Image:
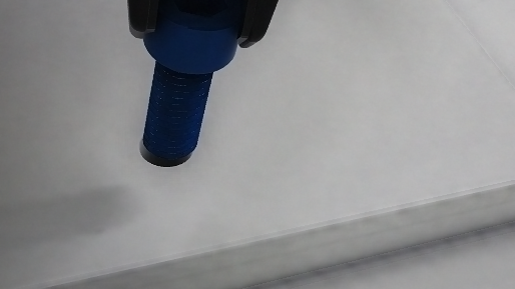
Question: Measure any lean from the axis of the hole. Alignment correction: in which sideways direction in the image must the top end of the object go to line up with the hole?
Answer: Left
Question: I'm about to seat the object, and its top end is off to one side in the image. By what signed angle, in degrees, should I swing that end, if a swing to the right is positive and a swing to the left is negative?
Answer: -4°
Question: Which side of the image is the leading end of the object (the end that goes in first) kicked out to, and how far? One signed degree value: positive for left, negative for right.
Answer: 4°
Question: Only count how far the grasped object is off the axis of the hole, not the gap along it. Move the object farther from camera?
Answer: Yes
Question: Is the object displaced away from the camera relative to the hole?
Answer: No
